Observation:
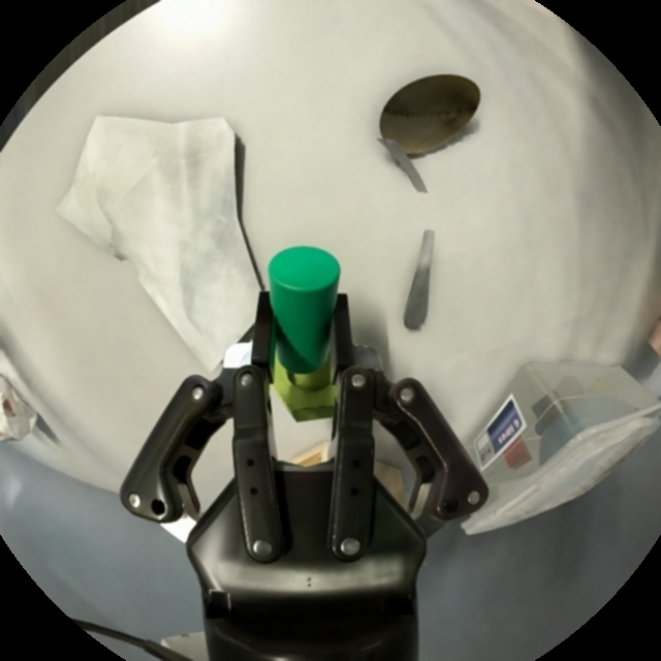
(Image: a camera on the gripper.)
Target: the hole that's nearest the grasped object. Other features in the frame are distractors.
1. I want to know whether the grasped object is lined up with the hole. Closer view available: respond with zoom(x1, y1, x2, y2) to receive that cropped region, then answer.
zoom(200, 210, 390, 400)
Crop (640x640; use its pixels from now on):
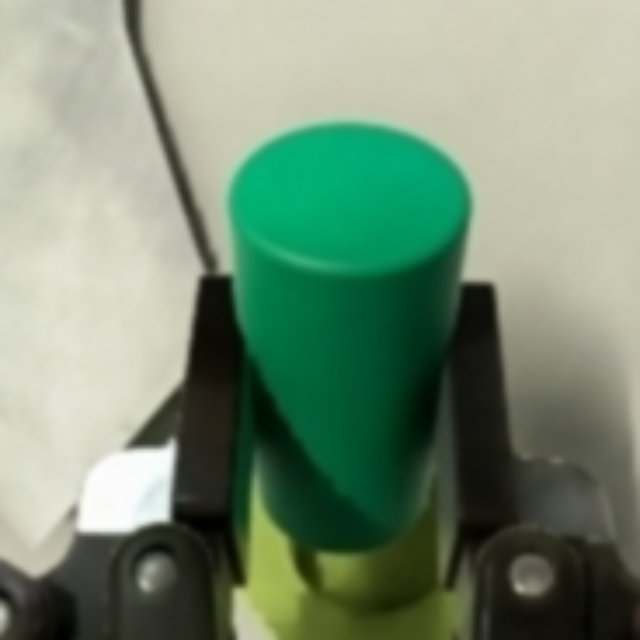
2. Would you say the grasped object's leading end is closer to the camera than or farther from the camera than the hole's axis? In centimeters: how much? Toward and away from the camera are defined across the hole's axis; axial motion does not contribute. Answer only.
closer, 0.1 cm
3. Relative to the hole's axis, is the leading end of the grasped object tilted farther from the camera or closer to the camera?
closer
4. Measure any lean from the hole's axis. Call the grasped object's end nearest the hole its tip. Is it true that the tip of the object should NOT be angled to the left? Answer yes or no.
yes
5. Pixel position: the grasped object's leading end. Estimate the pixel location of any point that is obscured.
[342, 482]
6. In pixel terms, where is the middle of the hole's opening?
[374, 531]
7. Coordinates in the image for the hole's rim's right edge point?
[460, 516]
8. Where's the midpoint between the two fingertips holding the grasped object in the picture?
[346, 321]
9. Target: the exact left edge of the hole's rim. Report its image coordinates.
[287, 545]
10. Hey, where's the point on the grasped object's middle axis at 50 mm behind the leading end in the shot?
[348, 258]
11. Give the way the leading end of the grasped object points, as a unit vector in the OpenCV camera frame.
[-0.09, 0.62, 0.78]
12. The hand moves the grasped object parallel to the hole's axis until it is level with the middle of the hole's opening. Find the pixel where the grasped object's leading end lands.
[353, 539]
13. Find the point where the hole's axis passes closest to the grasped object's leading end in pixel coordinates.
[366, 473]
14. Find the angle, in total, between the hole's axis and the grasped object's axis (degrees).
7.2°
